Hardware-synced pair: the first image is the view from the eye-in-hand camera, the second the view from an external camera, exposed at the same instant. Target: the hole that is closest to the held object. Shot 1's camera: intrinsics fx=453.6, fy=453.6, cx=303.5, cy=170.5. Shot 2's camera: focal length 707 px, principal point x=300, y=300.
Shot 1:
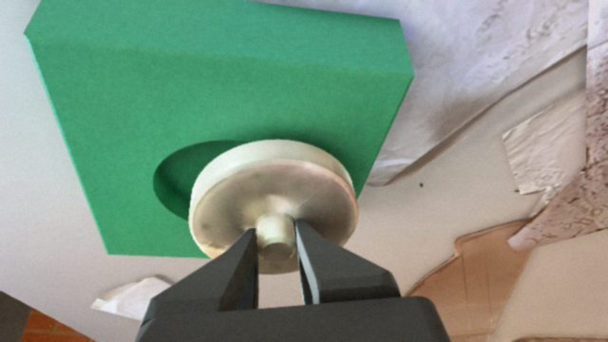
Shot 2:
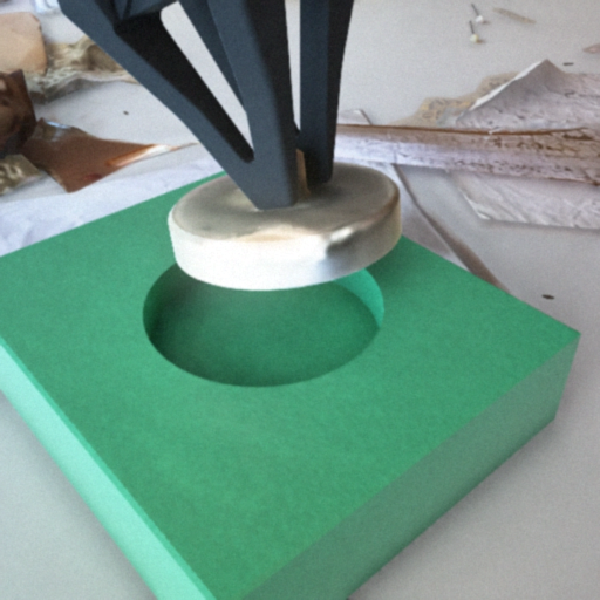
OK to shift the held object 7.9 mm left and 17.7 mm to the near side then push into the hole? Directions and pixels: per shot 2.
No. Swing the held object's tail end 6° right and 10° to the near side, pivoting on its leading end. Then make that move, and guide it straight in.
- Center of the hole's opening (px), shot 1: x=233, y=191
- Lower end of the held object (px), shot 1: x=273, y=201
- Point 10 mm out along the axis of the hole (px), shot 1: x=232, y=210
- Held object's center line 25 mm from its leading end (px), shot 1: x=277, y=247
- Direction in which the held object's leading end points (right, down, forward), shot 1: [-0.10, -0.66, 0.74]
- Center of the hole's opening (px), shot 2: x=263, y=301
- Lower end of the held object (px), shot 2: x=288, y=239
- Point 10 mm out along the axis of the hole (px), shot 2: x=262, y=274
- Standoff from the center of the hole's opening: 10.1 mm
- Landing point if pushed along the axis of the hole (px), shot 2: x=288, y=266
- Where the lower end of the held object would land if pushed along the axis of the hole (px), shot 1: x=273, y=182
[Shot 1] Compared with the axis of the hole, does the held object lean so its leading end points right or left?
Left
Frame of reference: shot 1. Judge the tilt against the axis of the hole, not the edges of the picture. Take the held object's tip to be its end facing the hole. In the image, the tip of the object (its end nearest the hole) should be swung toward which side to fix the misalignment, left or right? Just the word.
right
